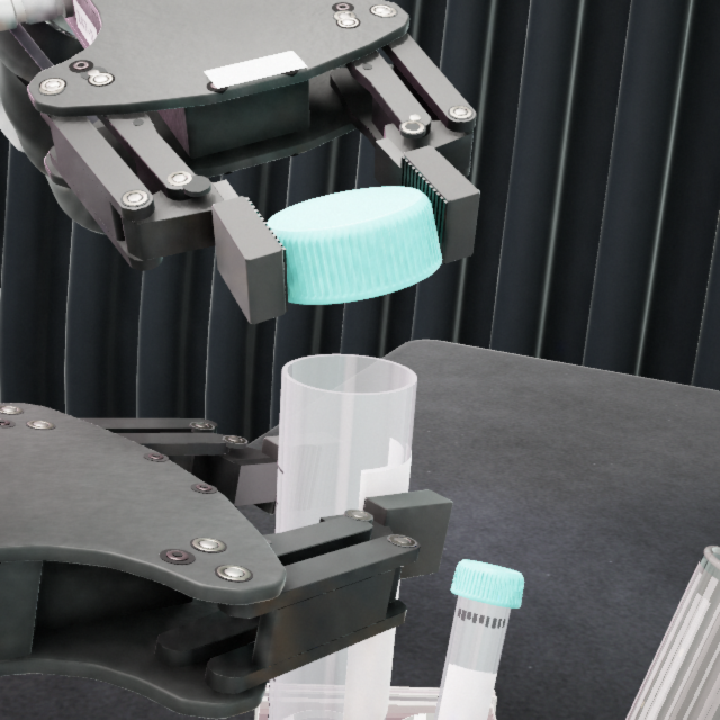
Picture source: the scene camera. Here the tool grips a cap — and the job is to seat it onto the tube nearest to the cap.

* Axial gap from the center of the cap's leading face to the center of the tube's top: 21.1 mm
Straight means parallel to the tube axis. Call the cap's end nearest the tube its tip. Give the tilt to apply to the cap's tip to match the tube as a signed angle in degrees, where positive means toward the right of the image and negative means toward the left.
-14°
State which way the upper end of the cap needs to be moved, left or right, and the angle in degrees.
Right, 14 degrees
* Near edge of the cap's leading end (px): (357, 301)
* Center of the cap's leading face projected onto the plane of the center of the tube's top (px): (351, 375)
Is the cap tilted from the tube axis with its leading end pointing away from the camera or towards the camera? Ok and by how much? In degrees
Away, 4 degrees
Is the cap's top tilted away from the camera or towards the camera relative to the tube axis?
Towards
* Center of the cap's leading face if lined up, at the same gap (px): (355, 272)
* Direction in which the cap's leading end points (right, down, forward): [0.18, 0.92, 0.35]
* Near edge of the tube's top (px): (348, 394)
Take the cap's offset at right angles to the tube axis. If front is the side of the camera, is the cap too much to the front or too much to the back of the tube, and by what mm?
Too much to the front, 1.7 mm.
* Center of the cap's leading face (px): (357, 274)
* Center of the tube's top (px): (349, 372)
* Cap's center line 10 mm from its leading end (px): (348, 226)
